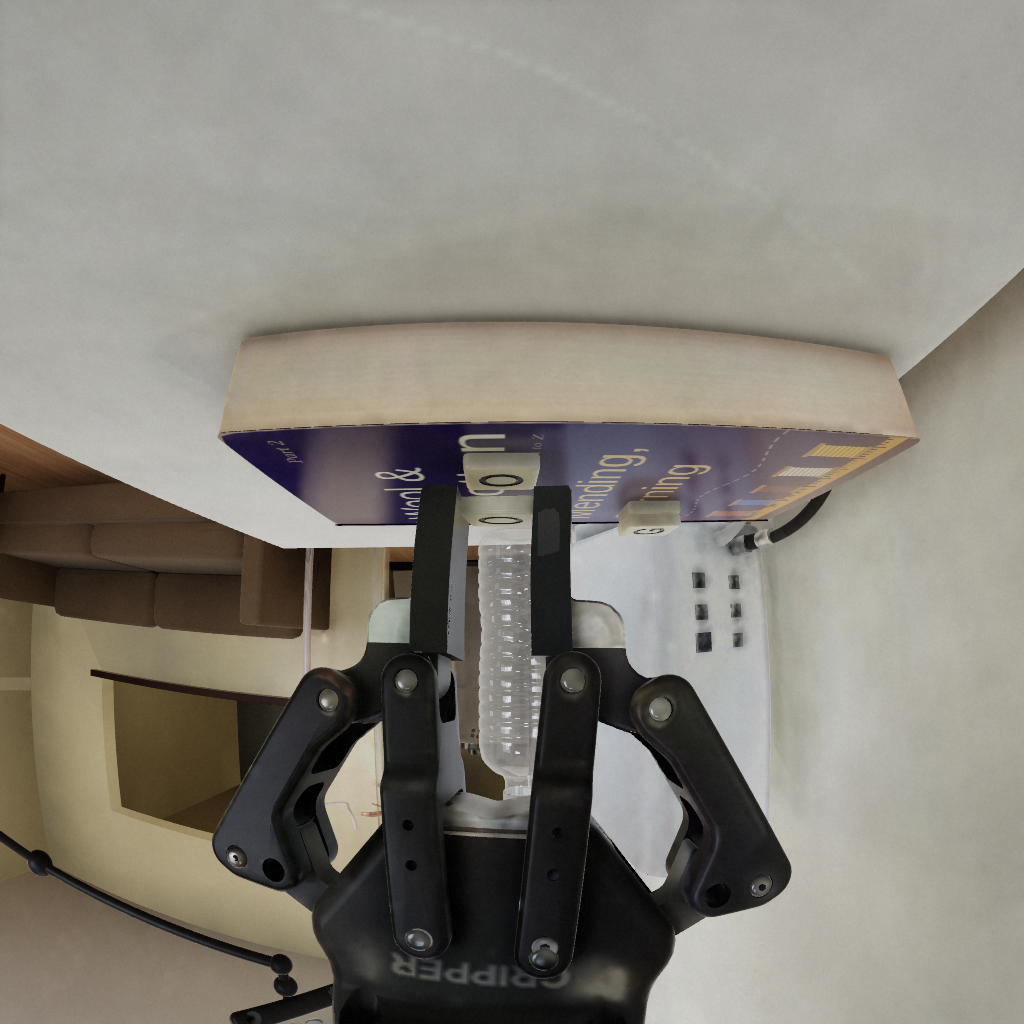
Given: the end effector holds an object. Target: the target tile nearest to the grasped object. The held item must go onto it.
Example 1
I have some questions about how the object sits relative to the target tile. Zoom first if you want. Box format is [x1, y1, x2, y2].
[400, 410, 560, 570]
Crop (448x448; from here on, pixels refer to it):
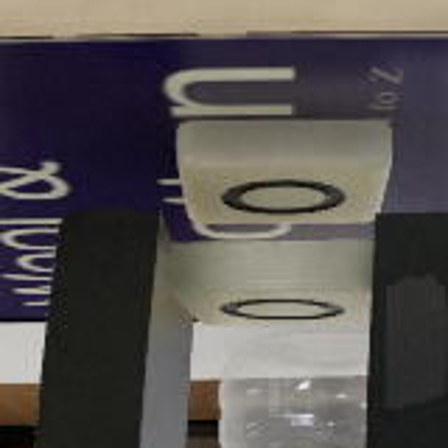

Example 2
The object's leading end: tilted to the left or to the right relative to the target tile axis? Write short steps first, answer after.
Leading end at (283, 263)
10 mm back along its center line: (282, 370)
If it were straight, that would be at (285, 369)
The difference has a component of 2.9 px to the left
At about 10.94 px/mm, that's 2.9 / 10.94 = 0.3 mm
Its rear end leans asin(0.3 / 10) = 2° that way, so its leading end points to the right
Final answer: Right

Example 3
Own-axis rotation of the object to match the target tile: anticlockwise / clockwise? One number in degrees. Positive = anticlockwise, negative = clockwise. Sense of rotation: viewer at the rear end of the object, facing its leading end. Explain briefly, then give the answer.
Across its leading end, its midline runs from (182, 265) to (387, 262)
Matched to the target tile, that would run from (180, 262) to (387, 265)
So it's rolled about 8° anticlockwise
Final answer: -8

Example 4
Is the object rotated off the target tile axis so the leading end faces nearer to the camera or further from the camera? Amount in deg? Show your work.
If it were straight, the object would be seen about 75° from end-on
It's seen about 78° from end-on
Its rear end leans 78 - 75 = 3° further from the camera, so its leading end points nearer to the camera
Final answer: 3° nearer

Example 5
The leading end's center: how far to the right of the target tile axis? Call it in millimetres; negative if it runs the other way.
-0.1

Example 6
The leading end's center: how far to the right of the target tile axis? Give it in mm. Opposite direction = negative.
-0.1

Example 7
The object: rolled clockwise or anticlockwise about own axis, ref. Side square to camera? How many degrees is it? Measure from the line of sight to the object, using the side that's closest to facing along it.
8° anticlockwise

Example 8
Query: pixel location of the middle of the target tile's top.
(284, 197)

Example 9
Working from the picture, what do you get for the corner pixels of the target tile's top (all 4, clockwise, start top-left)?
(174, 165), (395, 164), (379, 225), (187, 227)

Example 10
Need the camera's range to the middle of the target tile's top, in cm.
13.6 cm

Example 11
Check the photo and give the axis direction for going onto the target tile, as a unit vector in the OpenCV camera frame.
[-0.02, -0.97, 0.24]

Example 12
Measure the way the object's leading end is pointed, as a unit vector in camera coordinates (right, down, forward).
[0.01, -0.98, 0.20]

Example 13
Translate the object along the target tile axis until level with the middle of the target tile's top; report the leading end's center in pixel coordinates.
(282, 196)
